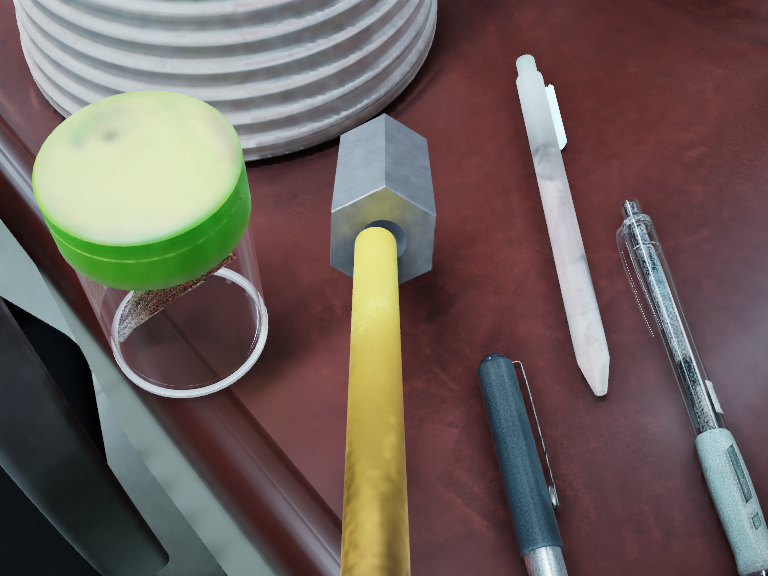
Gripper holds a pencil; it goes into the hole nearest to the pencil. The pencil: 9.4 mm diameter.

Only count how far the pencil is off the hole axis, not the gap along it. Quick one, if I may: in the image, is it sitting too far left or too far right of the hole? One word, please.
left
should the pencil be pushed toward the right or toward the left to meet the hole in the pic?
toward the right
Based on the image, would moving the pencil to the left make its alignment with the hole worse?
Yes
